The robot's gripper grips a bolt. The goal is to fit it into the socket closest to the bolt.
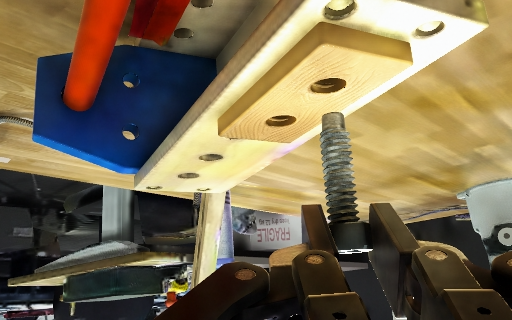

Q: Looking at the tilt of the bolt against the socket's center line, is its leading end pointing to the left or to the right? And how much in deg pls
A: 1 degree right
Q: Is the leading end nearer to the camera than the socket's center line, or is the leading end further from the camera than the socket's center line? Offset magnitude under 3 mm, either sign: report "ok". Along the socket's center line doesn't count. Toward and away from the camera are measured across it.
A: ok
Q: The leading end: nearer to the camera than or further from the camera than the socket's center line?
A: further
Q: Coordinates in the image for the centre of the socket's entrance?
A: x=328, y=86
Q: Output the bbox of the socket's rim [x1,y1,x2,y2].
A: [310, 78, 346, 94]
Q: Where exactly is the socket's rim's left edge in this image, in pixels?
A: x=310, y=89
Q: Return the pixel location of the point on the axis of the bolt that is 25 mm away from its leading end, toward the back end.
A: x=339, y=179
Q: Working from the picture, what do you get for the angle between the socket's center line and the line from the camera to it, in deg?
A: 65
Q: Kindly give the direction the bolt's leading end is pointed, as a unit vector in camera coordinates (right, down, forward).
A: [-0.06, -0.96, 0.26]
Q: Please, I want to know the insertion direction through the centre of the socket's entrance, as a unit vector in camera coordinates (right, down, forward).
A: [-0.07, -0.95, 0.29]
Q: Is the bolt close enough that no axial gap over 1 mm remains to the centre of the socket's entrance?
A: no
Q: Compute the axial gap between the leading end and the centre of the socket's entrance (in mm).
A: 10.9
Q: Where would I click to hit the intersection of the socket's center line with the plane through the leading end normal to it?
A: x=331, y=113
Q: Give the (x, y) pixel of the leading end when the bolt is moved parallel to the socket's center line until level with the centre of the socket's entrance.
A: x=328, y=88
